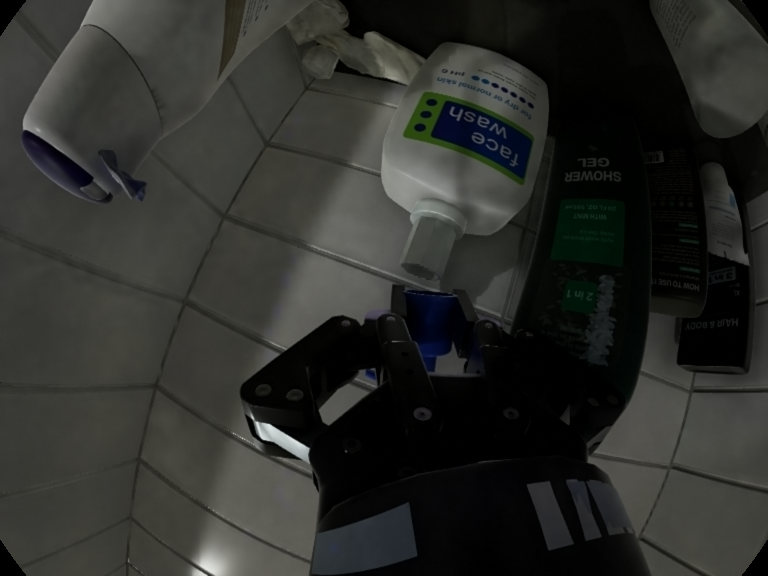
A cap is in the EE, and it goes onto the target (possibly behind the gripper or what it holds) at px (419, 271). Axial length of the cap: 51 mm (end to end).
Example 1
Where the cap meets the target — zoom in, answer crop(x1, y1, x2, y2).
crop(340, 220, 490, 370)
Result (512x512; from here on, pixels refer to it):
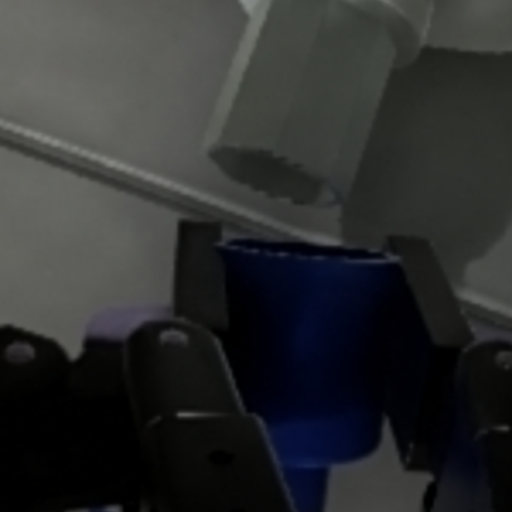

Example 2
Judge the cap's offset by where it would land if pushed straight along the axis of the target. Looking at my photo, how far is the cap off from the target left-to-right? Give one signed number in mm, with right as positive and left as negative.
+9 mm

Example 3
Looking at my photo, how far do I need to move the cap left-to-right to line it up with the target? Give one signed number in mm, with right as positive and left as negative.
-9 mm

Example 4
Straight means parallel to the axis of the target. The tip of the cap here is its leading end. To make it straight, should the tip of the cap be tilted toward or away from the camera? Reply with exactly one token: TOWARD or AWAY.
AWAY

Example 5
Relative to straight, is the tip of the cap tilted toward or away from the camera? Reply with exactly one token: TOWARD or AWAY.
TOWARD

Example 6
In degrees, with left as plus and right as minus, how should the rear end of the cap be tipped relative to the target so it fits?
+15.4°

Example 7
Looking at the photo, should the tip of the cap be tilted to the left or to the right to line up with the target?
To the right.

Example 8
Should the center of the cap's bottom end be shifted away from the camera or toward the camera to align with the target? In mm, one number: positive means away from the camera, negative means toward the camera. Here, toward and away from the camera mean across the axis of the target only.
2
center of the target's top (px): [271, 176]
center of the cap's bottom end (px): [307, 249]
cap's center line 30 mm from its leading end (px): [289, 435]
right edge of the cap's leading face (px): [404, 257]
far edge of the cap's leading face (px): [299, 241]
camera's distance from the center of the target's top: 17.4 cm
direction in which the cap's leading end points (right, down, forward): [0.07, -0.99, -0.07]
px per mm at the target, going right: 6.2
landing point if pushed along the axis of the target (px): [327, 192]
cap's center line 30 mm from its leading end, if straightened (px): [240, 430]
